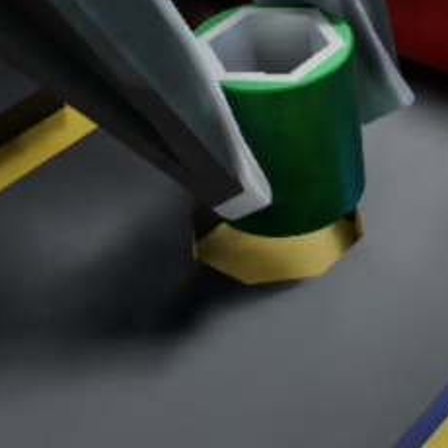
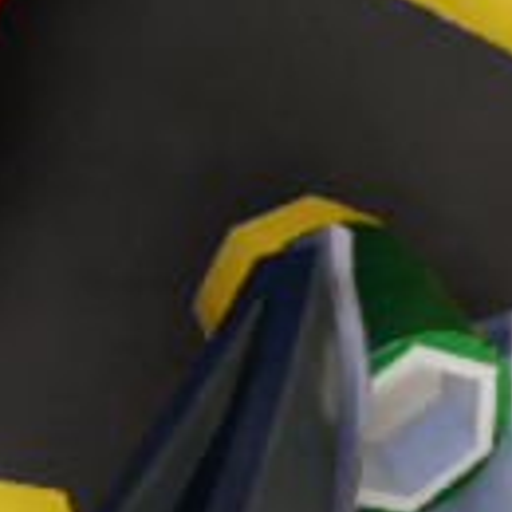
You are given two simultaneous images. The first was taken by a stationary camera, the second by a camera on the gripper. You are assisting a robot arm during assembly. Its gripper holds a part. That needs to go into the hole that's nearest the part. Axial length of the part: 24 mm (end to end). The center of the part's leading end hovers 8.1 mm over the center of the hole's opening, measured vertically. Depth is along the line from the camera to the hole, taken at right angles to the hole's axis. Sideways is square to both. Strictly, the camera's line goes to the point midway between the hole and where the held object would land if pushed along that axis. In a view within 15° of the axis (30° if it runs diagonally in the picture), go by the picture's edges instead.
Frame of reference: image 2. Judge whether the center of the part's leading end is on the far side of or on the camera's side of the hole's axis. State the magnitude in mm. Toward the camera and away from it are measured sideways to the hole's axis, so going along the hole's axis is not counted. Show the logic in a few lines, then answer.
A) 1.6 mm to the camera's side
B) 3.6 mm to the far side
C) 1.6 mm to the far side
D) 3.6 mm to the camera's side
Image 2: leading end at (332, 305), hole at (300, 292)
Image 1: leading end at (287, 187), hole at (276, 224)
Let g be the gap along the axis, d the offset away from image 2's camera, and s the offset to the right in image 2
s ≈ 2.3 mm
In image 2 it looks 3.2 mm out along the axis: 0.56 g + 0.83 d - 0.01 s = 3.2
In image 1 it looks 5.0 mm out along the axis: 0.77 g - 0.13 d - 0.62 s = 5.0
Solving: g = 8.1 mm, d = -1.6 mm
=> A

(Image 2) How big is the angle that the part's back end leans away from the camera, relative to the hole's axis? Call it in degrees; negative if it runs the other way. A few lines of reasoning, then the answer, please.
If it were straight, the part would be seen about 36° from end-on
It's seen about 37° from end-on
Its back end leans 37 - 36 = 1° away from the camera, so its leading end points towards the camera
=> +1
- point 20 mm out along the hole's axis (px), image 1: (265, 111)
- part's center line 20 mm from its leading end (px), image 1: (271, 68)
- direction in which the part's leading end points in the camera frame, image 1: [0.03, 0.80, 0.60]
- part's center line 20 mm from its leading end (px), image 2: (398, 407)
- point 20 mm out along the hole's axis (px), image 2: (355, 383)
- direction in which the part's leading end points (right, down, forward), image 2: [-0.45, -0.36, 0.82]
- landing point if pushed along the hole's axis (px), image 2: (311, 273)
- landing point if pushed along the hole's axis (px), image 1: (291, 231)
